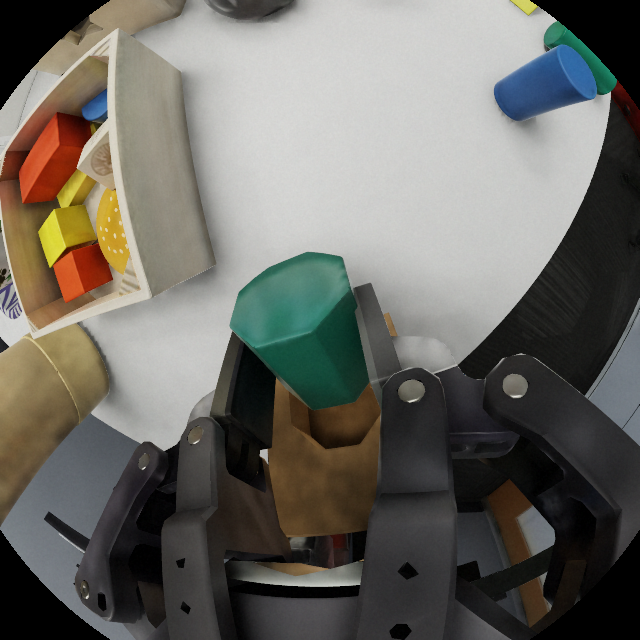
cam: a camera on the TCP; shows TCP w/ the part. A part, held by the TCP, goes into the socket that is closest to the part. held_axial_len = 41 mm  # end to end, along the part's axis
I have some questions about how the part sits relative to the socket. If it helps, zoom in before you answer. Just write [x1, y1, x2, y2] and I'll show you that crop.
[200, 230, 480, 510]
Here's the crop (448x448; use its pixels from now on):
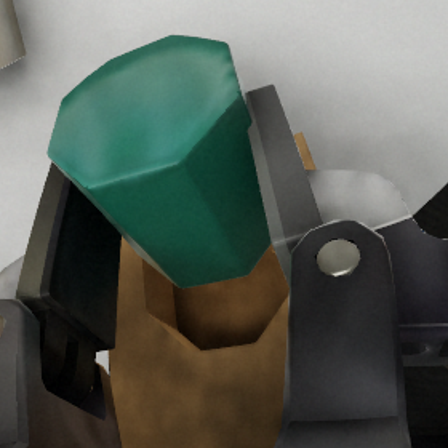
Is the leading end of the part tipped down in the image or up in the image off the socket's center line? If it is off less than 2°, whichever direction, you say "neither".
Down
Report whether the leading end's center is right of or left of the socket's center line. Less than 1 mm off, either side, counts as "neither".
Right
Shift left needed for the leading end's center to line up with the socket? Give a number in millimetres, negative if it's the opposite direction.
2.5
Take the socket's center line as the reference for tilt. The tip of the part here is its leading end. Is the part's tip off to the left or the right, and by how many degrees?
The right, 3°
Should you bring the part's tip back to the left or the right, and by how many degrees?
The left, 3°
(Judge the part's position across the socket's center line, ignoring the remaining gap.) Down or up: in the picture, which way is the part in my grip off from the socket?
up
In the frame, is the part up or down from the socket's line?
It's up from the line in the frame.
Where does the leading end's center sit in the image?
(205, 217)
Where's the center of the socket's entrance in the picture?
(209, 275)
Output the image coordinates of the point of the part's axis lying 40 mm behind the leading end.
(133, 100)
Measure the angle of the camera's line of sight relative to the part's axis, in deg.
39°
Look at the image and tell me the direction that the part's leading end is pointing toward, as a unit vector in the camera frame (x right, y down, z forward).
[0.35, 0.66, 0.66]
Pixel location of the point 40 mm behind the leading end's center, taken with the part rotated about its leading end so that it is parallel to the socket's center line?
(140, 116)
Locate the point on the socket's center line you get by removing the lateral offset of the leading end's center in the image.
(195, 259)
